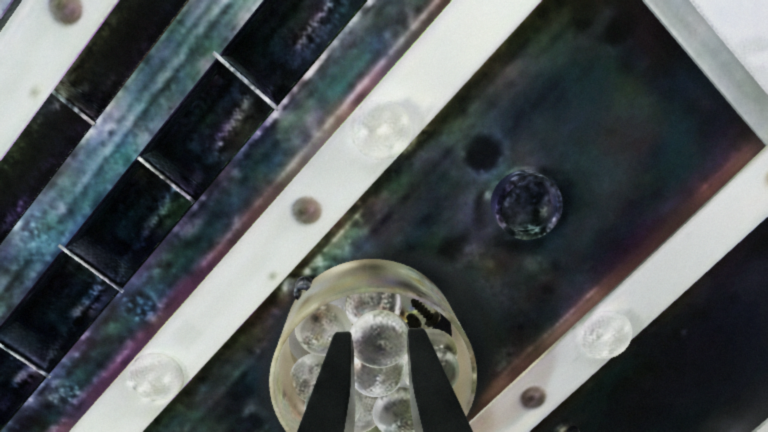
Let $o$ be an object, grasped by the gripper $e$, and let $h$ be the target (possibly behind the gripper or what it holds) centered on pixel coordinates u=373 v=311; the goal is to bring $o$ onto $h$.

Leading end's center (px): [379, 337]
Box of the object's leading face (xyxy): [348, 308, 410, 364]
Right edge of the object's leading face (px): [410, 334]
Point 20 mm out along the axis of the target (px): [376, 350]
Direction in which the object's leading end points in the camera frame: [-0.04, -0.28, 0.96]
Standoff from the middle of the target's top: 10.6 mm
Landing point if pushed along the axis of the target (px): [378, 317]
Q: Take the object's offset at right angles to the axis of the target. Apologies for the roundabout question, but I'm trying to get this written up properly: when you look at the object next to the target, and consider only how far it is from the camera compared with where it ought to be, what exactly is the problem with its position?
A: It's too far from the camera
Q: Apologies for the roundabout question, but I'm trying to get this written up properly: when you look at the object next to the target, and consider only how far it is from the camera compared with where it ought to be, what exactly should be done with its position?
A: Move it closer to the camera
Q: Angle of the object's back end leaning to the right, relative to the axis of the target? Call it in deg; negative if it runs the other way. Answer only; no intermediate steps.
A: 0
